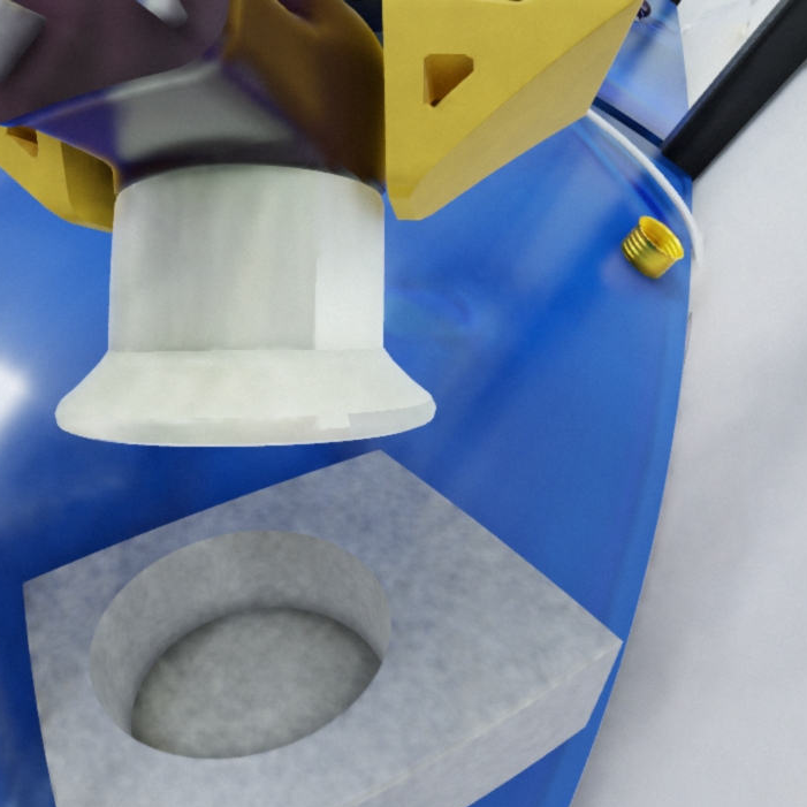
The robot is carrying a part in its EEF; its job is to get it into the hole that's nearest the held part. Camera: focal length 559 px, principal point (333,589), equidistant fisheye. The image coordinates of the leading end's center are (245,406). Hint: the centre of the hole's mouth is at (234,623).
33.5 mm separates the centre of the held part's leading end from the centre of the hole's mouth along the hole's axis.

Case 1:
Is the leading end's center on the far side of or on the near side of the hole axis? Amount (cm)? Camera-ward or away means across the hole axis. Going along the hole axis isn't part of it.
0.44 cm to the far side

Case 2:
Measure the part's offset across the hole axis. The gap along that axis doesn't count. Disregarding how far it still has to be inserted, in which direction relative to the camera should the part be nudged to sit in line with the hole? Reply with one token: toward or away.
toward

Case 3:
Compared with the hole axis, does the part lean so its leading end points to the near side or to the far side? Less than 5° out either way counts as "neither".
near side

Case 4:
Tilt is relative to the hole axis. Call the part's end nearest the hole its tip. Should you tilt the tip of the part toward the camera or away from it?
away

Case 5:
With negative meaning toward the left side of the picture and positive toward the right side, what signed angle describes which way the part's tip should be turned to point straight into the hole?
+10.2°

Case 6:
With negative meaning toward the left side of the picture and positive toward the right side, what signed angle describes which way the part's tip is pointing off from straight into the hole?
-10.2°

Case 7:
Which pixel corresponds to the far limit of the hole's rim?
(218,535)

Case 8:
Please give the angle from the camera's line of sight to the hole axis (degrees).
46.2

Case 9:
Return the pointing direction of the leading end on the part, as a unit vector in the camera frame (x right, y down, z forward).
[-0.04, 0.88, 0.47]

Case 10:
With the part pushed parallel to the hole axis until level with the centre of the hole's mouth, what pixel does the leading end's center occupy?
(279,594)
